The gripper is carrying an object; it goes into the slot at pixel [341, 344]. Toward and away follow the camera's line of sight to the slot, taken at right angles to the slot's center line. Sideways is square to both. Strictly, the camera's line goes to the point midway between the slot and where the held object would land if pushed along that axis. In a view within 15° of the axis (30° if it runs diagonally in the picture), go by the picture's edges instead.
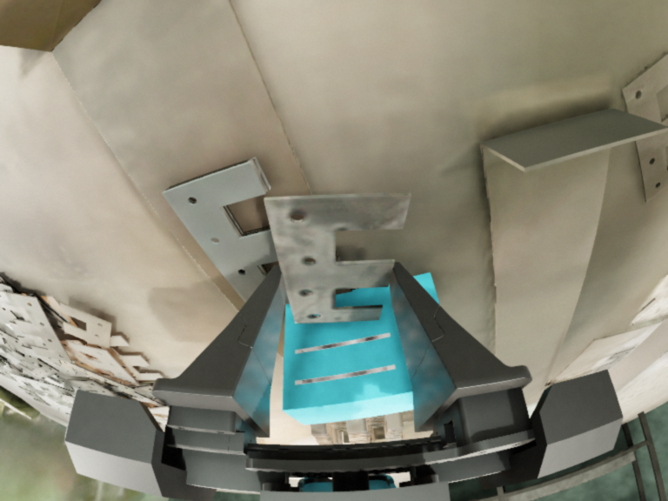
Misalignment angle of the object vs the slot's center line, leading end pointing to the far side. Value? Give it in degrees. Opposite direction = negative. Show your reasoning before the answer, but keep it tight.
Leading end at [337, 321]
50 mm back along its center line: [337, 277]
If it were straight, that would be at [307, 267]
The difference has a component of 19.4 px to the near side
At about 1.61 px/mm, that's 19.4 / 1.61 = 12.0 mm
Its back end leans asin(12.0 / 50) = 14° that way, so its leading end points to the far side
Answer: 14
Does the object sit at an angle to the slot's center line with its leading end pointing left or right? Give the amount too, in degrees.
Left, 11°
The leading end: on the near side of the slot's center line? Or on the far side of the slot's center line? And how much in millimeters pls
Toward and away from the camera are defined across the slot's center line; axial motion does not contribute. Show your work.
Leading end at [337, 321], slot at [341, 344]
Gap along the axis ≈ 11.2 mm
Pushed straight in, it lands at [342, 330]
Its miss has a component of 11.7 px to the far side
Scale that way ≈ 1.42 px/mm
Offset = 11.7 / 1.42 = 8.2 mm
Answer: Far side, 8.2 mm
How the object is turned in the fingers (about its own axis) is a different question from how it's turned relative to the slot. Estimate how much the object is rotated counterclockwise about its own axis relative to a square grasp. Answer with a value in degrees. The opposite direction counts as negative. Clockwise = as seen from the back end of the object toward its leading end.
1
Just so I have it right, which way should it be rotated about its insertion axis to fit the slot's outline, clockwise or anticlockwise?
Anticlockwise
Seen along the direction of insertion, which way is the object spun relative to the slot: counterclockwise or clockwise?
It's spun clockwise.
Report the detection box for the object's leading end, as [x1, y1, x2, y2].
[295, 317, 379, 323]
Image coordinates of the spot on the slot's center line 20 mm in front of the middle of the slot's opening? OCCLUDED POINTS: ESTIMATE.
[331, 328]
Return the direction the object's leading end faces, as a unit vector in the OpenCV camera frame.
[0.00, 0.57, 0.82]
